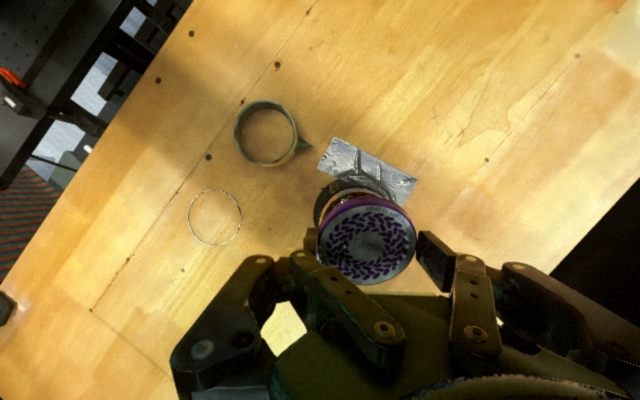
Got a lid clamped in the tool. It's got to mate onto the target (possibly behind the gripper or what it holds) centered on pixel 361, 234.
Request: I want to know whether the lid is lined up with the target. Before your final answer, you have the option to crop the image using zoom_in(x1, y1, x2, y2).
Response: zoom_in(260, 170, 420, 330)
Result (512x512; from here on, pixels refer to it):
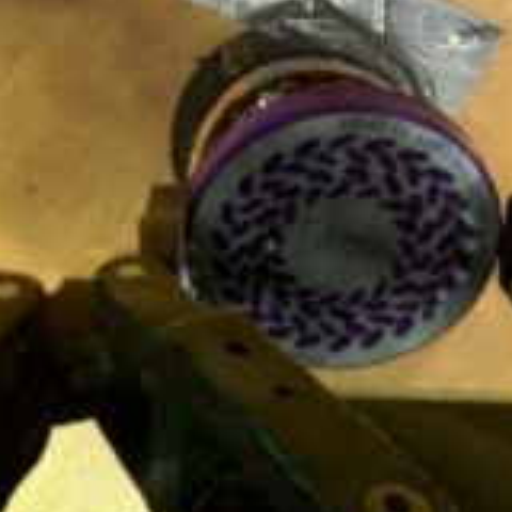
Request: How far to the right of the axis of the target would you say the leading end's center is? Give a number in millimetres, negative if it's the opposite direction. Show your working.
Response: Leading end at (335, 224), target at (325, 205)
Gap along the axis ≈ 20.0 mm
Pushed straight on, it lands at (326, 207)
Its miss has a component of 1.5 px to the right
Scale that way ≈ 4.18 px/mm
Offset = 1.5 / 4.18 = 0.4 mm
Answer: 0.4
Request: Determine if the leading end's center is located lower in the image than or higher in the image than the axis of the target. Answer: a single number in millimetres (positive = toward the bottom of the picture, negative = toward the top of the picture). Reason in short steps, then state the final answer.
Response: Leading end at (335, 224), target at (325, 205)
Gap along the axis ≈ 20.0 mm
Pushed straight on, it lands at (326, 207)
Its miss has a component of 2.1 px toward the bottom of the picture
Scale that way ≈ 4.11 px/mm
Offset = 2.1 / 4.11 = 0.5 mm
Answer: 0.5
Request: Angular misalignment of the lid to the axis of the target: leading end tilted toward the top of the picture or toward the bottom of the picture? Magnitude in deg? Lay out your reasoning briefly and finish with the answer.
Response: Leading end at (335, 224)
10 mm back along its center line: (342, 252)
If it were straight, that would be at (339, 235)
The difference has a component of 18.7 px toward the bottom of the picture
At about 4.9 px/mm, that's 18.7 / 4.9 = 3.8 mm
Its tail end leans asin(3.8 / 10) = 22° that way, so its leading end points toward the top of the picture
Answer: 22° up
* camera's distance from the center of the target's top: 18.6 cm
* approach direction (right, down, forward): [0.09, -0.03, 1.00]
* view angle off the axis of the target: 11°
